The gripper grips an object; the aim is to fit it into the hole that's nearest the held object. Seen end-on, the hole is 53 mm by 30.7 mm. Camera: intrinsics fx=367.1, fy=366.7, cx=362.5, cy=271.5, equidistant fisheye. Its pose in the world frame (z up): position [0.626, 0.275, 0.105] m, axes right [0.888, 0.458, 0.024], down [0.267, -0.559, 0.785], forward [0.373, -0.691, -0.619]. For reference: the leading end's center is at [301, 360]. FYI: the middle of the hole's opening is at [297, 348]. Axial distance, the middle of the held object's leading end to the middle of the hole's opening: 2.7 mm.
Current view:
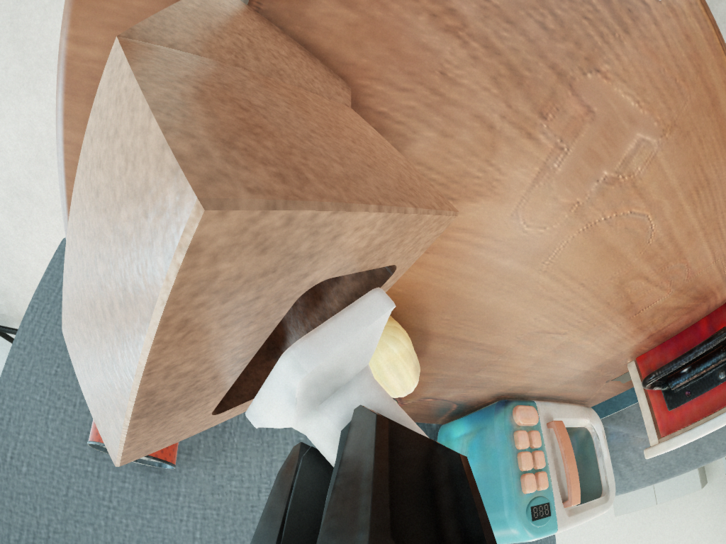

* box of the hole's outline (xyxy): [207, 262, 404, 419]
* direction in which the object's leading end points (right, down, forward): [-0.65, -0.74, 0.19]
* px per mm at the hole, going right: 4.4
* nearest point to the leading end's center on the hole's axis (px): [303, 358]
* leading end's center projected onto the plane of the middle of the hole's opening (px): [294, 350]
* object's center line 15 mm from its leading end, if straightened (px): [340, 415]
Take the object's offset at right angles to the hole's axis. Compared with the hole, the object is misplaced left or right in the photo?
Left
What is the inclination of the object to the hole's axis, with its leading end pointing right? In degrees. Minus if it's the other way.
-4
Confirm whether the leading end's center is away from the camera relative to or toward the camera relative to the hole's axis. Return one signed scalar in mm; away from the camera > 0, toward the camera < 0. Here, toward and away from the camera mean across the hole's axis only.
0.1
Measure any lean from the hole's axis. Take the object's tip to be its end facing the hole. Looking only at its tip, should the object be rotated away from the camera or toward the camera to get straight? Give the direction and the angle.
Away from the camera, 5°
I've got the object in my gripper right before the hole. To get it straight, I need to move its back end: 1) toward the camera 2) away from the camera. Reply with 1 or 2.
1
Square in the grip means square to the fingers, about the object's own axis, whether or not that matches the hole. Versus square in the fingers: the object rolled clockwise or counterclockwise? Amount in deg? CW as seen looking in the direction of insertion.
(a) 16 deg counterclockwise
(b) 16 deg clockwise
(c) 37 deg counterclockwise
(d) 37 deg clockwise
a
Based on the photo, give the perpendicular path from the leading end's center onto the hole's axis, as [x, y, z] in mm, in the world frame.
[0.4, 0.5, -0.4]
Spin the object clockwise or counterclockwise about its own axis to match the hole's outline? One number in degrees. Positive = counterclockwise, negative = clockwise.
-18
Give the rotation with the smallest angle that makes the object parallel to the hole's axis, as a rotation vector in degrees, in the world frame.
[-2, -6, 2]
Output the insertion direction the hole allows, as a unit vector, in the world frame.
[-0.62, -0.06, -0.78]
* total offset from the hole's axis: 0.8 mm
